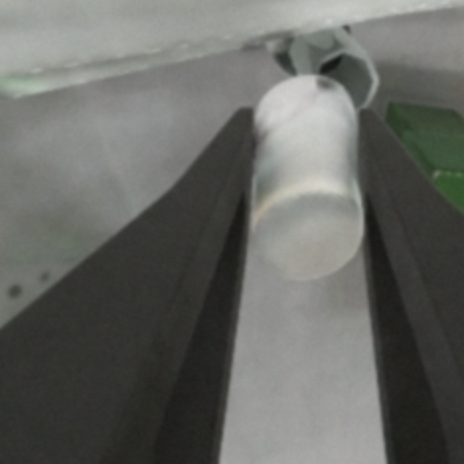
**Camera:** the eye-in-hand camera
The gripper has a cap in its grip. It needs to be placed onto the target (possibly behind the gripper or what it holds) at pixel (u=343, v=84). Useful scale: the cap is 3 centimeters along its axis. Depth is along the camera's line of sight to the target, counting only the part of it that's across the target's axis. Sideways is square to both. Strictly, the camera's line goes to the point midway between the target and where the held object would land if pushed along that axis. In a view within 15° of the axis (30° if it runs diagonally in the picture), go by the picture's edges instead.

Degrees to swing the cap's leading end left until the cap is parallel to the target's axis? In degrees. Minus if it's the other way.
14
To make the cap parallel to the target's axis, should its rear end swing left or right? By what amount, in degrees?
right, 14°
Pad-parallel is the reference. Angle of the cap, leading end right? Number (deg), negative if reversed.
-2
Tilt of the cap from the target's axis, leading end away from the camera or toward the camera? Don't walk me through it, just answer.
toward
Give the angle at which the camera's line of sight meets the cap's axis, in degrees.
36°
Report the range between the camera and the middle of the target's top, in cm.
13.0 cm
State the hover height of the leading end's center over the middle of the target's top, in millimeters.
6 mm
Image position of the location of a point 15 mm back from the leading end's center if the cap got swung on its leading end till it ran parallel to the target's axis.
(319, 154)
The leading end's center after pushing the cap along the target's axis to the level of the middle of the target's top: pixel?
(298, 103)
